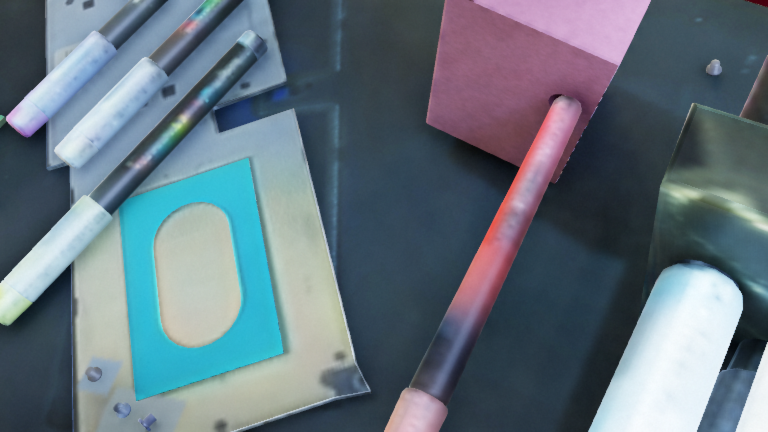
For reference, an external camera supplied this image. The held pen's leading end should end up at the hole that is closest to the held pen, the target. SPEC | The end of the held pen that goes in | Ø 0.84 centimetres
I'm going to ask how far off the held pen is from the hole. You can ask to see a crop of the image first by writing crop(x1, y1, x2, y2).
crop(530, 50, 670, 190)
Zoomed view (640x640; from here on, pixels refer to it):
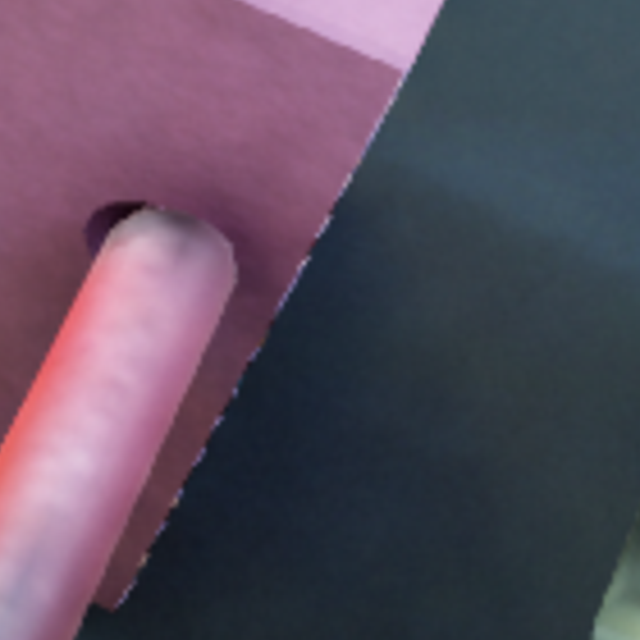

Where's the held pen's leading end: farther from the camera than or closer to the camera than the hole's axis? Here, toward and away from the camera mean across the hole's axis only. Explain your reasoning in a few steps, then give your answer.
Leading end at (182, 238), hole at (157, 253)
Gap along the axis ≈ 1.5 mm
Pushed straight in, it lands at (192, 218)
Its miss has a component of 47.1 px closer to the camera
Scale that way ≈ 9.76 px/mm
Offset = 47.1 / 9.76 = 4.8 mm
=> Closer

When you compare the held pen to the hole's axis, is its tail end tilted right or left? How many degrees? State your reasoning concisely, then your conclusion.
Leading end at (182, 238)
20 mm back along its center line: (54, 503)
If it were straight, that would be at (49, 502)
The difference has a component of 4.6 px right
At about 17.71 px/mm, that's 4.6 / 17.71 = 0.3 mm
Its tail end leans asin(0.3 / 20) = 1° that way, so its leading end points left
=> 1° right

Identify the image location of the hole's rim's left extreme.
(85, 220)

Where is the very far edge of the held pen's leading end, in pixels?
(165, 271)

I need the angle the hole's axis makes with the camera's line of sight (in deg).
56
